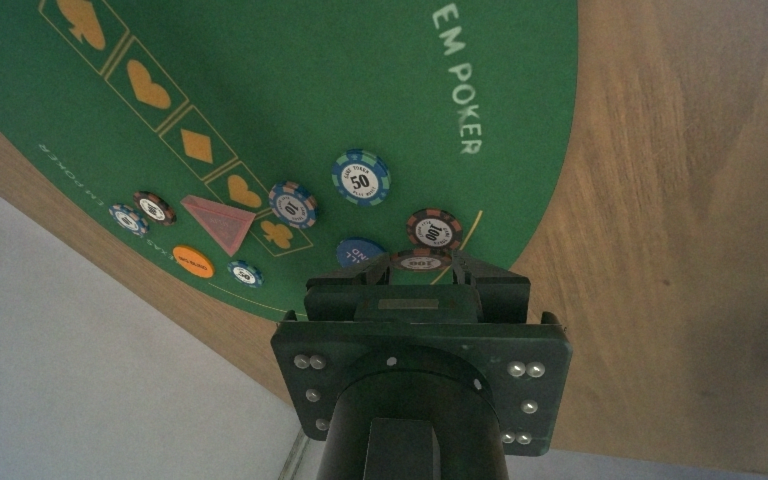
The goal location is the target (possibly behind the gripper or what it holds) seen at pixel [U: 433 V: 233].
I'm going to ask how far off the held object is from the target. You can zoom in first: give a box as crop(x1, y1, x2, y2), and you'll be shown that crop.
crop(350, 170, 500, 320)
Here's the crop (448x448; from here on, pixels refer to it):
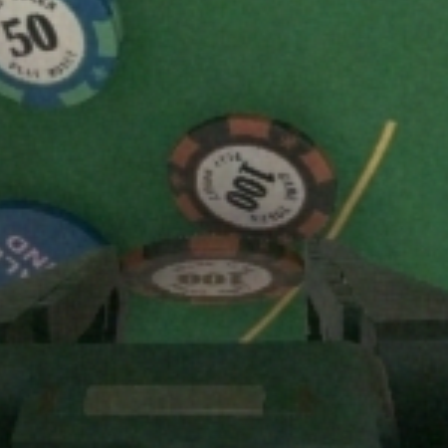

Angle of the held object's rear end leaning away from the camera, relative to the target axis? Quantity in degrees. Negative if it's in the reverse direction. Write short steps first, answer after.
If it were straight, the held object would be seen about 47° from end-on
It's seen about 72° from end-on
Its rear end leans 72 - 47 = 25° farther from the camera, so its leading end points closer to the camera
So: 25

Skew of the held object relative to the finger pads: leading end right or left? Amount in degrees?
Hard to tell from this view: probably between 10 degrees left and 35 degrees right. I'd look again from closer, or from another side.

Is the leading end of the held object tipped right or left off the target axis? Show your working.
Leading end at (211, 265)
10 mm back along its center line: (212, 310)
If it were straight, that would be at (201, 298)
The difference has a component of 13.7 px right
At about 4.8 px/mm, that's 13.7 / 4.8 = 2.9 mm
Its rear end leans asin(2.9 / 10) = 17° that way, so its leading end points left
So: left
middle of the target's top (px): (249, 189)
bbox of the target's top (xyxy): [166, 120, 336, 249]
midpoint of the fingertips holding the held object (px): (212, 266)
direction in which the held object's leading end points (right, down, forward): [0.03, -0.93, 0.37]
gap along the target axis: 26.1 mm
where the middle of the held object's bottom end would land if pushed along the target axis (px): (235, 187)
